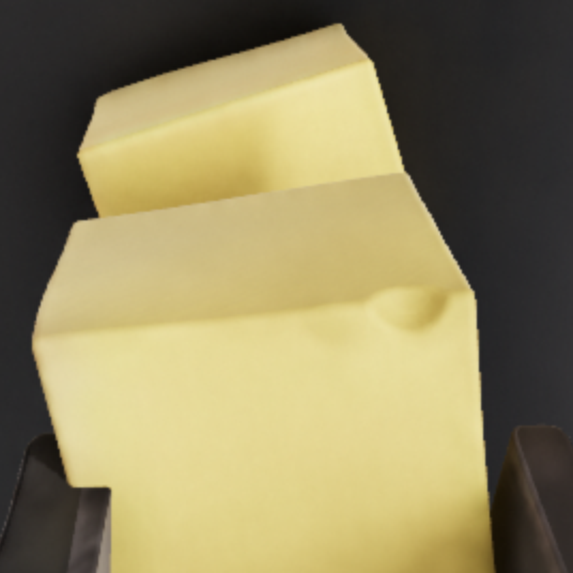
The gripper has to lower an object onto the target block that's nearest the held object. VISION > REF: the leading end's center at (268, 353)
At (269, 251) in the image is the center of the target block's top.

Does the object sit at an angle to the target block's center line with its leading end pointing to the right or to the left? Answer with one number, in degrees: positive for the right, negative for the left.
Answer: 0
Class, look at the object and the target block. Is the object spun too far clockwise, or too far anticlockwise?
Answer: clockwise
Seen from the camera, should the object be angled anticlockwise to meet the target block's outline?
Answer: Yes
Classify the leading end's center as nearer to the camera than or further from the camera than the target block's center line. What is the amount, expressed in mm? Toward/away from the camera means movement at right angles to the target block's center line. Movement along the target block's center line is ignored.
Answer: 6.5 mm further
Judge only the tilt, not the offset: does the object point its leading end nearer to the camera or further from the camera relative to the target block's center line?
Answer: Nearer
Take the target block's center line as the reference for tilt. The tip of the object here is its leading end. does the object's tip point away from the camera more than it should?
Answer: no
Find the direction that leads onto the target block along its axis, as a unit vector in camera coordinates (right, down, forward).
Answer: [-0.07, -0.39, 0.92]
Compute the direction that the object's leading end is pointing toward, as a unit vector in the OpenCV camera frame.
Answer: [-0.08, -0.43, 0.90]
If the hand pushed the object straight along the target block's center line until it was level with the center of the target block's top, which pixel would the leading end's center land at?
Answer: (265, 307)
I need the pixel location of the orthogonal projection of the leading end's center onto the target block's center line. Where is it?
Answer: (274, 293)
